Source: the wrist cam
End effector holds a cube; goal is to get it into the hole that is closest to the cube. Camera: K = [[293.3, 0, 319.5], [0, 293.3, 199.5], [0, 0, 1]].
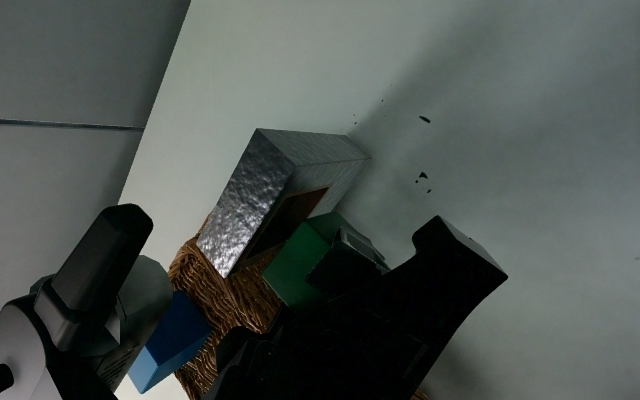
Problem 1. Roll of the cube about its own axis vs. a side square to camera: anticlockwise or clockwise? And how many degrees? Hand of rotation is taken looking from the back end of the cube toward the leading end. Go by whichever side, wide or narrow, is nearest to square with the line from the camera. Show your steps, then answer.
Across its leading end, its midline runs from [280, 264] to [321, 213]
Square to the camera, that would run from [273, 266] to [326, 214]
So it's rolled about 28° anticlockwise
Answer: 28 deg anticlockwise

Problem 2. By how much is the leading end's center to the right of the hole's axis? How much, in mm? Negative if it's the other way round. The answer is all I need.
-3.8

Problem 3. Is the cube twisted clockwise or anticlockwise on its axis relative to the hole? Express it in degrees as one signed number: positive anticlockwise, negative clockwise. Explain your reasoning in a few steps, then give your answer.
Across its leading end, its midline runs from [280, 264] to [321, 213]
Matched to the hole, that would run from [282, 262] to [319, 214]
So it's rolled about 7° clockwise
Answer: -7

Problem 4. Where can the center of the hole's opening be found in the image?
[290, 221]

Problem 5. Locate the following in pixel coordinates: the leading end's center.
[300, 239]

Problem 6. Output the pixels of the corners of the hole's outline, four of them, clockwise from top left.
[285, 198], [330, 186], [292, 237], [244, 260]

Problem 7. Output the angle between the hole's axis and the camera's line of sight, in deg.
73

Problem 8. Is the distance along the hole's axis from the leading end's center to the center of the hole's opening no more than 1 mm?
no

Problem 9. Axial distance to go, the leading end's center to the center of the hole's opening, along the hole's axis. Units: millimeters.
11.3 mm

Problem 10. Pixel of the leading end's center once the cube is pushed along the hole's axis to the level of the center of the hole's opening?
[288, 228]

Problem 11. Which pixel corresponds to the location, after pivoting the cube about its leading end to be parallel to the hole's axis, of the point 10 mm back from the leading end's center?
[310, 250]

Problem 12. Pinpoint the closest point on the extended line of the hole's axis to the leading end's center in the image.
[301, 233]
